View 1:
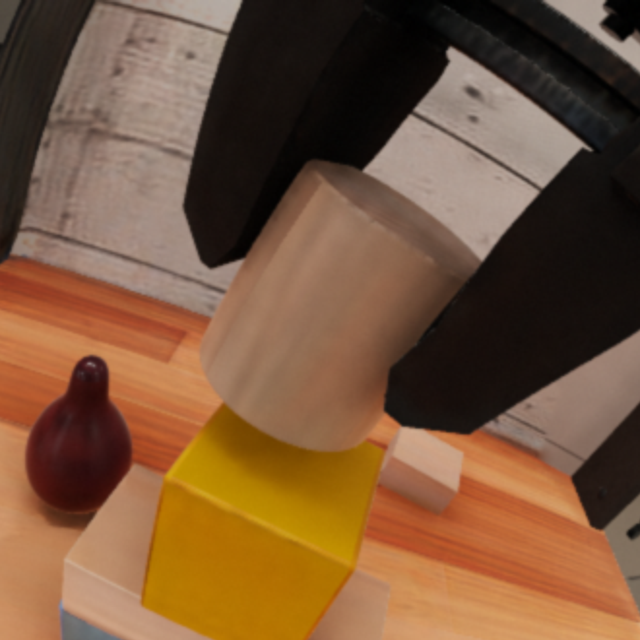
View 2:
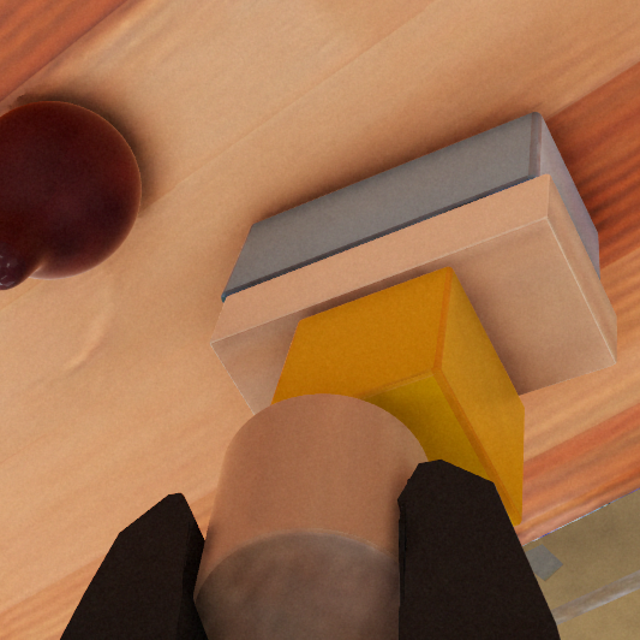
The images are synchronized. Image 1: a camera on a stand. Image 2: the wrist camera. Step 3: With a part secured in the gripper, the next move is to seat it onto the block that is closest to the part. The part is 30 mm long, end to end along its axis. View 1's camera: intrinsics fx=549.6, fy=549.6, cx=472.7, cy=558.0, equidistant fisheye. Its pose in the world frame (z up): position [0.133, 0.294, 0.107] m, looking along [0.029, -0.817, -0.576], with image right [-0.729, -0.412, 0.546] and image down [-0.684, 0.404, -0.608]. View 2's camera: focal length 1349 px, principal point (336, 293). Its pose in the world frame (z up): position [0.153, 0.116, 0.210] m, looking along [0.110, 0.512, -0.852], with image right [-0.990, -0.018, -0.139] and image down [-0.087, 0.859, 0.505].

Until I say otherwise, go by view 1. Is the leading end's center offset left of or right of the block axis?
left

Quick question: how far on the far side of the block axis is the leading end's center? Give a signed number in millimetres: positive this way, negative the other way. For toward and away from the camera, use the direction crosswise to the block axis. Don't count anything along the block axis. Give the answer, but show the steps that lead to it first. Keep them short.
View 1: leading end at (287, 382), block at (290, 459)
View 2: leading end at (326, 482), block at (392, 478)
Let g be the gap along the axis, d the offset away from view 1's camera, and s the offset to the right in view 1
s ≈ -5.4 mm
In view 1 it looks 10.1 mm out along the axis: 0.8 g + 0.61 d + 0.03 s = 10.1
In view 2 it looks 2.1 mm out along the axis: 0.62 g - 0.63 d - 0.46 s = 2.1
Solving: g = 7.1 mm, d = 7.6 mm
=> 7.6

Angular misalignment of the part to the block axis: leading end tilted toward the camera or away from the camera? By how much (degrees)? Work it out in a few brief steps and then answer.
If it were straight, the part would be seen about 60° from end-on
It's seen about 60° from end-on
Its tail end leans 60 - 60 = 0°
=> 0 degrees

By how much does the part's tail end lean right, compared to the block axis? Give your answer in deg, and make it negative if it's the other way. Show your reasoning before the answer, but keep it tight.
Leading end at (287, 382)
30 mm back along its center line: (406, 215)
If it were straight, that would be at (384, 203)
The difference has a component of 25.3 px right
At about 7.75 px/mm, that's 25.3 / 7.75 = 3.3 mm
Its tail end leans asin(3.3 / 30) = 6° that way, so its leading end points left
=> 6
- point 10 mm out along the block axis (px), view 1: (317, 407)
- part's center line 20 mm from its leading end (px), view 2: (317, 575)
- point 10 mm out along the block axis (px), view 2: (384, 523)
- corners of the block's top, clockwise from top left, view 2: (258, 429), (438, 367), (524, 526), (350, 577)
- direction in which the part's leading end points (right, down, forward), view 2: [0.05, -0.46, 0.89]
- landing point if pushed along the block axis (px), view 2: (333, 451)
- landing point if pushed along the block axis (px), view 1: (271, 418)
